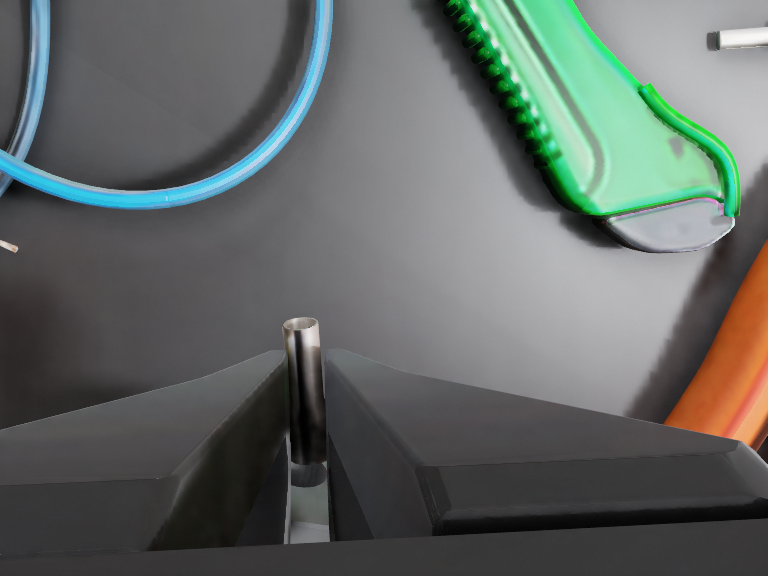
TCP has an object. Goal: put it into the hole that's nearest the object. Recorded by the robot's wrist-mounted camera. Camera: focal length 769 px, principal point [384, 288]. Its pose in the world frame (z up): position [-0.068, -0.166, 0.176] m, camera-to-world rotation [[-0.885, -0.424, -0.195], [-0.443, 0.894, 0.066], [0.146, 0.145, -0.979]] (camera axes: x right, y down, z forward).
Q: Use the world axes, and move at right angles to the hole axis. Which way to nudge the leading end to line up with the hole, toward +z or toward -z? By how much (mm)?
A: -z, 6.3 mm
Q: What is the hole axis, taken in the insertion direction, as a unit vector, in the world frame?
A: [-0.26, 0.94, -0.24]
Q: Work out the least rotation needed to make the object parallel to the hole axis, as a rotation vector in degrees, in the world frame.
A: [-3, -4, -15]
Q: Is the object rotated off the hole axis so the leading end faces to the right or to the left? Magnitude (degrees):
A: Right, 15°
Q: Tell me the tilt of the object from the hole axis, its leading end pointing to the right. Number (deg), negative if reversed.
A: +15
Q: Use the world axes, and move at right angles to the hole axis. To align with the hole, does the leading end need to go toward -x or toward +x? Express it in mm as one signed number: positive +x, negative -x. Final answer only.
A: +0.6
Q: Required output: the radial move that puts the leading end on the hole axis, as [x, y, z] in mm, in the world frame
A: [0.6, -1.4, -6.3]
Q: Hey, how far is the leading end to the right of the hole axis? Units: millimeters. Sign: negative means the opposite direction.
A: +1.1
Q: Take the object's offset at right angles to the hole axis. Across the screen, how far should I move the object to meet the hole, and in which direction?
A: 1.1 mm to the left
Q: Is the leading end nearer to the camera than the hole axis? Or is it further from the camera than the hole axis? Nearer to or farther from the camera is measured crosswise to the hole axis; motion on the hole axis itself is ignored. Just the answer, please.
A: Nearer
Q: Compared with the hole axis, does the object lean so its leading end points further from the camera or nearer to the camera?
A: Nearer
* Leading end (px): [310, 453]
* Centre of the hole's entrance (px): [300, 470]
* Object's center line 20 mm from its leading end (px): [300, 327]
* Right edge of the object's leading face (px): [333, 452]
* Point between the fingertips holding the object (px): [307, 392]
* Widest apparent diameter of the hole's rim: 56 px
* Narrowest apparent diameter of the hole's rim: 32 px
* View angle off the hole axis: 56°
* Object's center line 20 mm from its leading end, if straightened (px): [337, 333]
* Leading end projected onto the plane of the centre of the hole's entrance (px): [301, 495]
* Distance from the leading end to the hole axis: 6.4 mm
